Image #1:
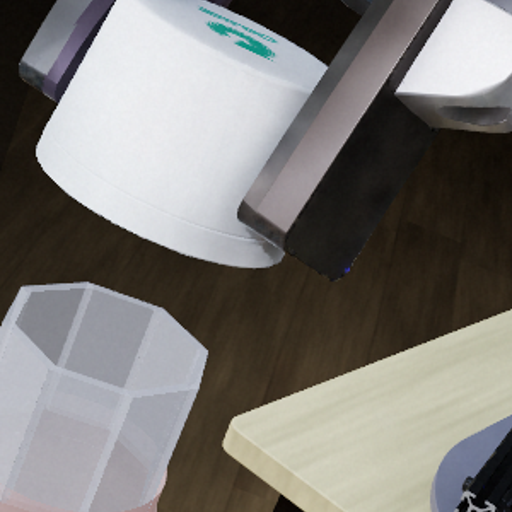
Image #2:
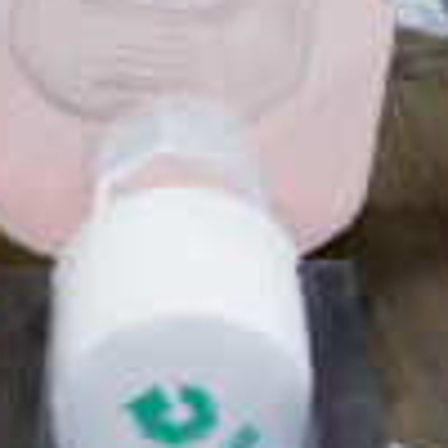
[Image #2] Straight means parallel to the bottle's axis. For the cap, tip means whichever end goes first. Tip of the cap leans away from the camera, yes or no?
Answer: No
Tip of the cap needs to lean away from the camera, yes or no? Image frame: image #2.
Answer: Yes
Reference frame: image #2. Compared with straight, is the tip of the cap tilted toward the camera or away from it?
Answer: The tip is tilted 8° toward the camera.
